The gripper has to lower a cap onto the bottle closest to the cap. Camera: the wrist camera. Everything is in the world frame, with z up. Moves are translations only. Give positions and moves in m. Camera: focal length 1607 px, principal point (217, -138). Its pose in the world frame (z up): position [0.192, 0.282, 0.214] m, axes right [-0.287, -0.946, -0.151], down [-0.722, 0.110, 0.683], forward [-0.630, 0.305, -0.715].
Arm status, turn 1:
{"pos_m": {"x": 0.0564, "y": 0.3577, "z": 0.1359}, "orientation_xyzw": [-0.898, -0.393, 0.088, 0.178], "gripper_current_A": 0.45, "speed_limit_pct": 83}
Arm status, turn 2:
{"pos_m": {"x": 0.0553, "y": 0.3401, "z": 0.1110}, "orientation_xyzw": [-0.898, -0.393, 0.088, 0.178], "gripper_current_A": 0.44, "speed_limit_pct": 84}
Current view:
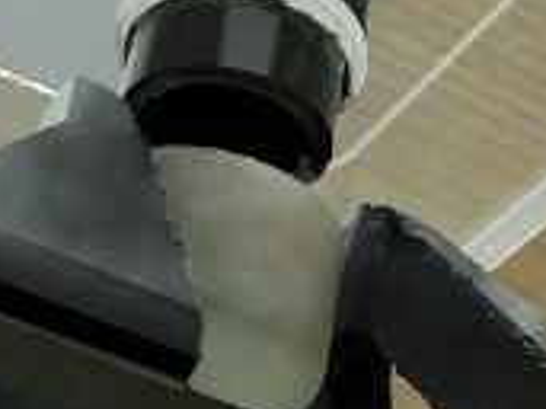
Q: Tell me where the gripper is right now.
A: {"x": 0.0553, "y": 0.3401, "z": 0.1110}
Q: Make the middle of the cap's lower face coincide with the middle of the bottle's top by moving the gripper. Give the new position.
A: {"x": 0.0580, "y": 0.3390, "z": 0.1014}
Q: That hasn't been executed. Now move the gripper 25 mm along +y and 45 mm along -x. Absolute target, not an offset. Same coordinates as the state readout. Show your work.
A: Now at {"x": 0.0553, "y": 0.3401, "z": 0.1110}
Move by {"x": -0.0450, "y": 0.0250, "z": 0.0000}
x: 0.0553 - 0.0450 = 0.0103
y: 0.3401 + 0.0250 = 0.3651
z: 0.1110 + 0.0000 = 0.1110
Answer: {"x": 0.0103, "y": 0.3651, "z": 0.1110}
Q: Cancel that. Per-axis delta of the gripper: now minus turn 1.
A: {"x": -0.0011, "y": -0.0176, "z": -0.0249}
